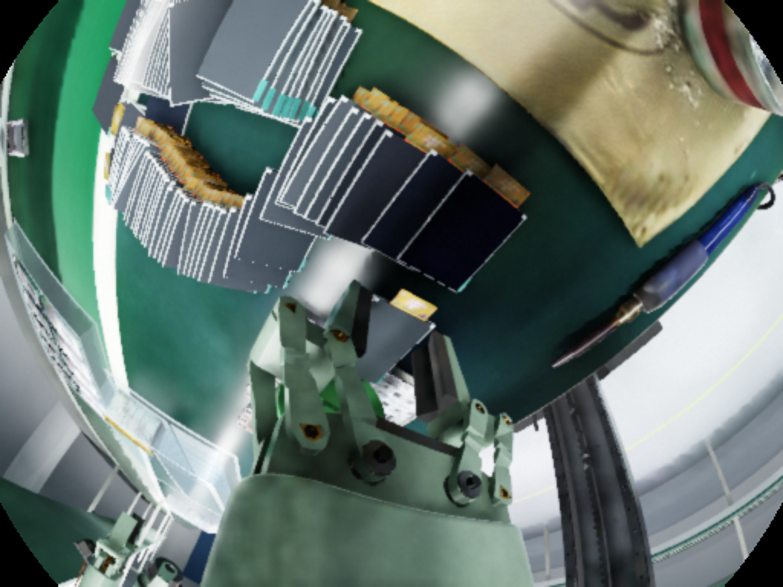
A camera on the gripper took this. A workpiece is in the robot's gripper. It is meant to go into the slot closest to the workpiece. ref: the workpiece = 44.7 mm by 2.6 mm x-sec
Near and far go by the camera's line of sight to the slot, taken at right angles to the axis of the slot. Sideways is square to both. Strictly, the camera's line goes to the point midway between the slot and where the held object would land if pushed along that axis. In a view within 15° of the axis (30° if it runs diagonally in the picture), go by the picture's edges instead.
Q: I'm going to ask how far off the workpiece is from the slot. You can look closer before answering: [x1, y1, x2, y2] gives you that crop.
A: [270, 280, 460, 470]
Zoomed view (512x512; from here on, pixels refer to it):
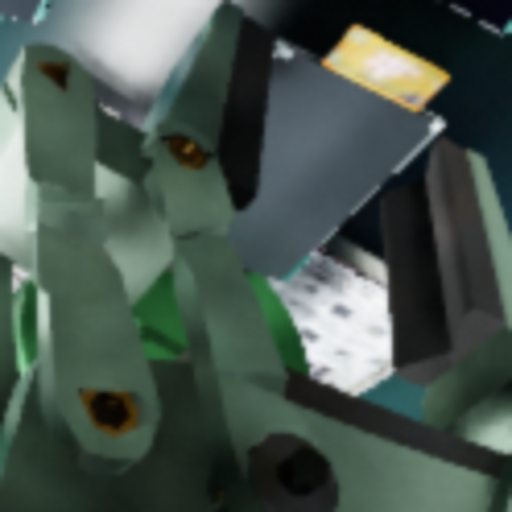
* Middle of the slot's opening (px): (178, 349)
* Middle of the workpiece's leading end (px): (211, 258)
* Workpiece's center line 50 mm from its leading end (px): (337, 120)
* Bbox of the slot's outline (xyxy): [90, 298, 262, 395]
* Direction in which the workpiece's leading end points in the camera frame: [-0.59, 0.70, 0.40]
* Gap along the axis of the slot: 6.3 mm
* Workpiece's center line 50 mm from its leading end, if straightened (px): (334, 137)
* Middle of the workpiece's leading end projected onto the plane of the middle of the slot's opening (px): (198, 270)

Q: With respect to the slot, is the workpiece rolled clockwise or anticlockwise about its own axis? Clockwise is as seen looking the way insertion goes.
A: Anticlockwise

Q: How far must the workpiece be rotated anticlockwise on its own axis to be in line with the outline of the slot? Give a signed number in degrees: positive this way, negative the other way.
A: -19

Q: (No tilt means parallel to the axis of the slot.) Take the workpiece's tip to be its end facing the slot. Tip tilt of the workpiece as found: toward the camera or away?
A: As found, the tip is tilted 6° toward the camera.

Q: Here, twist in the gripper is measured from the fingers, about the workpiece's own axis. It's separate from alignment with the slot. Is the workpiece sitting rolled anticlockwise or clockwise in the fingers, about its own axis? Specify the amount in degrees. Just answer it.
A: Anticlockwise, 13 deg

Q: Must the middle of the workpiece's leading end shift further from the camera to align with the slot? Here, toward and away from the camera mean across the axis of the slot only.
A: No

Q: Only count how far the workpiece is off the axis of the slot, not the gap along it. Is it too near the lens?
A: No
